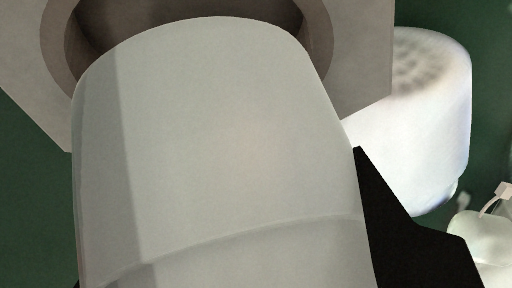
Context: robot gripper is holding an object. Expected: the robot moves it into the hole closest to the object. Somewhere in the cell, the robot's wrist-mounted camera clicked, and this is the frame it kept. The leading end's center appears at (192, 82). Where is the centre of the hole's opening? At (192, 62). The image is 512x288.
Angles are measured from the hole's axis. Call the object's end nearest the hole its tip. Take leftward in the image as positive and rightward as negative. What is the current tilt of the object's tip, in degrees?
11.8°
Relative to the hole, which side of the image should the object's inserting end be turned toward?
Right
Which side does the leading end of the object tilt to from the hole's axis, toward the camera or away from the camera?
toward
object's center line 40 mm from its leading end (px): (233, 250)
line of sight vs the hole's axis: 47.7°
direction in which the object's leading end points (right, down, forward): [-0.26, -0.89, 0.37]
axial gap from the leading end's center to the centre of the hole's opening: 6 mm
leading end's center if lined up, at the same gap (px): (192, 82)
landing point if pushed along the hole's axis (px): (192, 62)
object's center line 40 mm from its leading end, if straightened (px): (193, 245)
